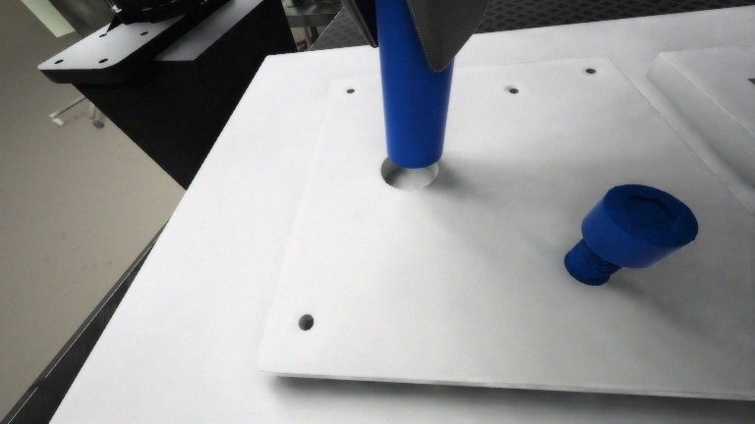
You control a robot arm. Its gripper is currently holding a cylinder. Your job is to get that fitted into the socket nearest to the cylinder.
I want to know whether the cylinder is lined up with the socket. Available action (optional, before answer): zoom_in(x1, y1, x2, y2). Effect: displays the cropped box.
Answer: zoom_in(310, 30, 540, 260)
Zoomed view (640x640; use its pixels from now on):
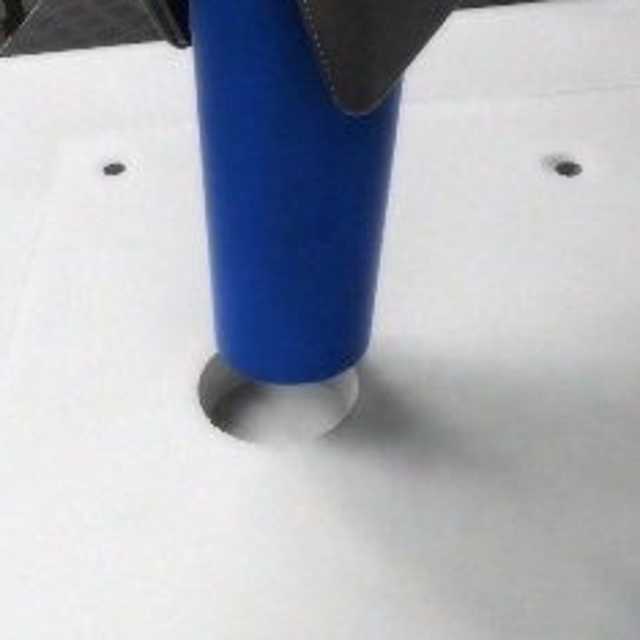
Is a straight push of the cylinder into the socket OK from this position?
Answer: No. Swing the cylinder's rear end 3° nearer to the camera, pivoting on its lower end. Move the cylinder 1.6 mm to the left and 1.1 mm nearer to the camera. Then guide it straight in.
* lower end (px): (291, 335)
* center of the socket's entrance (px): (276, 383)
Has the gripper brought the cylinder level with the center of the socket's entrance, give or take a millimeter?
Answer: no
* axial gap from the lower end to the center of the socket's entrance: 5.8 mm
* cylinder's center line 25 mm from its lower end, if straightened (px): (289, 85)
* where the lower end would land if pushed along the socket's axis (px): (291, 375)
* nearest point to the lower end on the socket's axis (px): (275, 343)
